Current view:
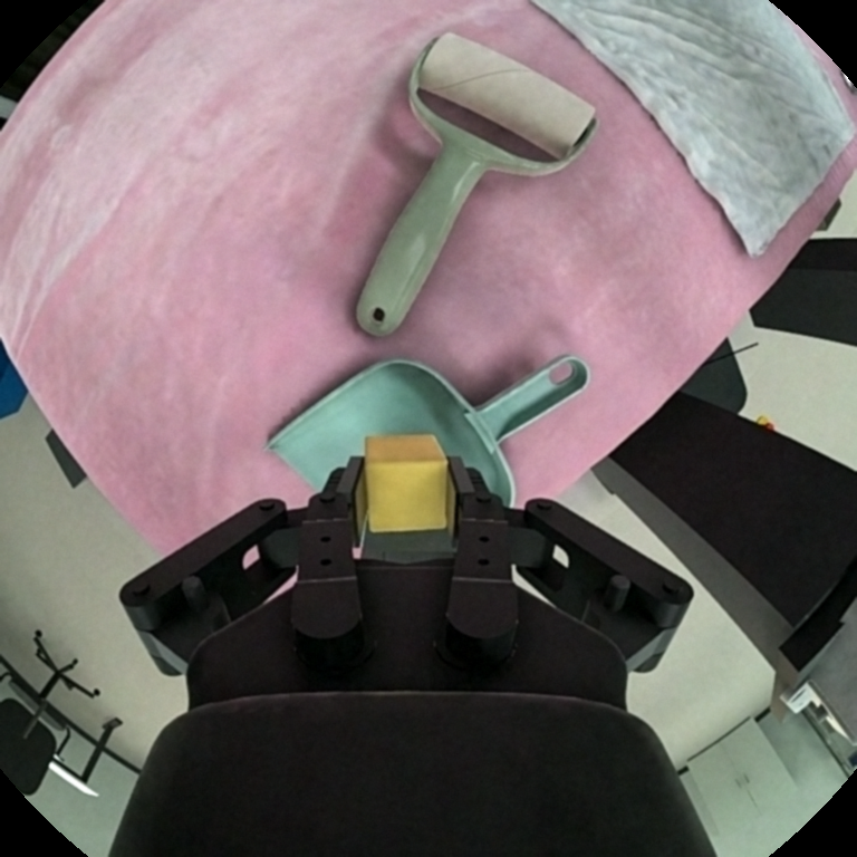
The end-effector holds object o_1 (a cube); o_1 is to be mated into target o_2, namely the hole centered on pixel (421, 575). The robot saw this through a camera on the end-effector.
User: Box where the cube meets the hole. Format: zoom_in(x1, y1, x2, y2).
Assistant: zoom_in(300, 370, 590, 660)
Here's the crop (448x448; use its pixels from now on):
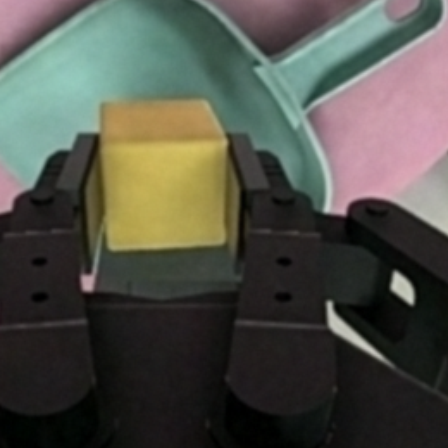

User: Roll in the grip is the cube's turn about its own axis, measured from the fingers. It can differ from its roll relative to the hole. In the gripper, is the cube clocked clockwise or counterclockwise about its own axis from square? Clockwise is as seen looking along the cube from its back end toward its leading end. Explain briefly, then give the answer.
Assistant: Across its leading end, its midline runs from [106, 222] to [215, 216]
Square in the fingers, that would run from [106, 219] to [216, 219]
So it's rolled about 6° counterclockwise
=> counterclockwise

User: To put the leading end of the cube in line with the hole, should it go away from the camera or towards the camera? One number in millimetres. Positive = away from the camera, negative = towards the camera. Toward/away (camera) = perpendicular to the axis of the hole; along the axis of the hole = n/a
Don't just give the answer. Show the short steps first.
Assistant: Leading end at [161, 219], hole at [187, 317]
Gap along the axis ≈ 19.2 mm
Pushed straight in, it lands at [161, 273]
Its miss has a component of 43.6 px away from the camera
Scale that way ≈ 2.07 px/mm
Offset = 43.6 / 2.07 = 21.1 mm
=> -21.1

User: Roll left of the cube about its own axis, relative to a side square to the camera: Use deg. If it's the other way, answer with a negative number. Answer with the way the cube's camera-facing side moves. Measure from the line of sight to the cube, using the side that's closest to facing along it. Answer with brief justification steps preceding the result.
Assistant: Across its leading end, its midline runs from [106, 222] to [215, 216]
Square to the camera, that would run from [106, 219] to [216, 219]
So it's rolled about 5° right
=> -5

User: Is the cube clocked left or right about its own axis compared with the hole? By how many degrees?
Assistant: 6° right
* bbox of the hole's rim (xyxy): [121, 278, 257, 361]
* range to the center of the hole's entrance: 16.5 cm
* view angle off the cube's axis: 60°
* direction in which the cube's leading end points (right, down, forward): [-0.02, 0.95, 0.30]
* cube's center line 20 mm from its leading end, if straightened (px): [161, 157]
